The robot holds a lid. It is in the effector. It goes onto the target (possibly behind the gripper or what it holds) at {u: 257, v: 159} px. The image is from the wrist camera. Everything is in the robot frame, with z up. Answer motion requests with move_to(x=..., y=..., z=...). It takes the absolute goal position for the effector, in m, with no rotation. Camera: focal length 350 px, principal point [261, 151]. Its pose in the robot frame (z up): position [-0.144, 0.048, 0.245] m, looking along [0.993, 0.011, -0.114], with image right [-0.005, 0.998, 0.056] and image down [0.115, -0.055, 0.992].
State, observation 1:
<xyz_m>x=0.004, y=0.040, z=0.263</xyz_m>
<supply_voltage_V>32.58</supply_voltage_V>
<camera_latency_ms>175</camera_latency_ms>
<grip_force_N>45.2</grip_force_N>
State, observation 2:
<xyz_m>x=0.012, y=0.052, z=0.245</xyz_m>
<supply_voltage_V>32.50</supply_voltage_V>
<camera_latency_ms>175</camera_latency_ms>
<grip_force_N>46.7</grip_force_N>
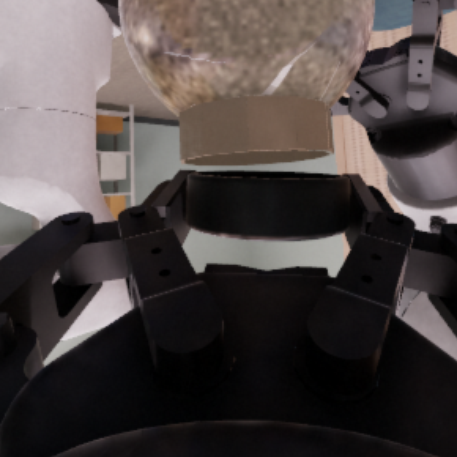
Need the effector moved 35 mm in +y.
move_to(x=0.012, y=0.087, z=0.245)
